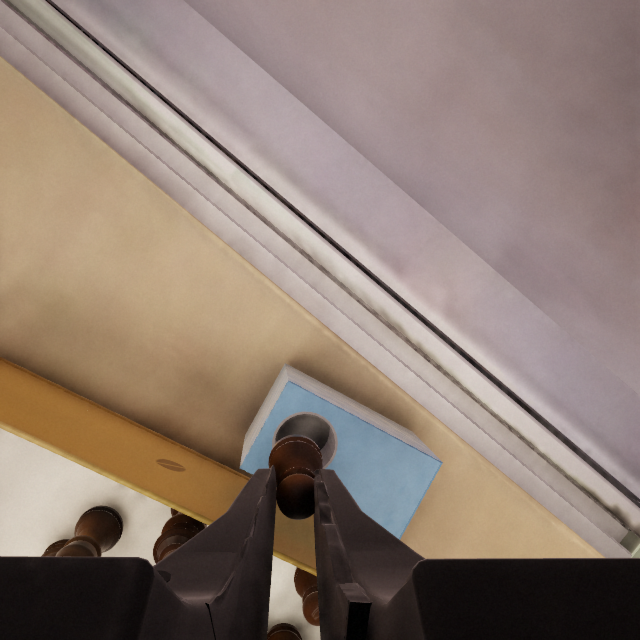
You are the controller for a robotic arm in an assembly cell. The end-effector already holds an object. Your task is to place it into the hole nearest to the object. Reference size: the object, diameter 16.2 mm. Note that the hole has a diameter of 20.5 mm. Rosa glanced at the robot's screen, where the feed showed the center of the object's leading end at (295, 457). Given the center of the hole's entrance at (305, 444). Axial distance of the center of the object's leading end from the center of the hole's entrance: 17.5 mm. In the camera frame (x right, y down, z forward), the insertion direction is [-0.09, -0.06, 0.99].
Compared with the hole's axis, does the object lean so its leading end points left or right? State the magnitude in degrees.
2° right
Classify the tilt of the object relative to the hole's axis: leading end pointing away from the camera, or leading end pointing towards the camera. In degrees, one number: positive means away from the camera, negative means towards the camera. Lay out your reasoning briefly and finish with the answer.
Leading end at (295, 457)
20 mm back along its center line: (298, 489)
If it were straight, that would be at (298, 481)
The difference has a component of 8.2 px away from the camera
At about 3.63 px/mm, that's 8.2 / 3.63 = 2.3 mm
Its tail end leans asin(2.3 / 20) = 7° that way, so its leading end points towards the camera
=> -7
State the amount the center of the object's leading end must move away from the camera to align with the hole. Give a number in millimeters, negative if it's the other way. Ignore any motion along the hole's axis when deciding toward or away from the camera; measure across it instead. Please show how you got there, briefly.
Leading end at (295, 457), hole at (305, 444)
Gap along the axis ≈ 17.5 mm
Pushed straight in, it lands at (292, 440)
Its miss has a component of 5.4 px towards the camera
Scale that way ≈ 2.89 px/mm
Offset = 5.4 / 2.89 = 1.9 mm
=> 1.9
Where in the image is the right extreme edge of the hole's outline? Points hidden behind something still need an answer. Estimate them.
(334, 437)
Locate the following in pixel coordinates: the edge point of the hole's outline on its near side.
(299, 414)
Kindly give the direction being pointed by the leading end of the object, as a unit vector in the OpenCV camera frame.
[-0.08, -0.18, 0.98]
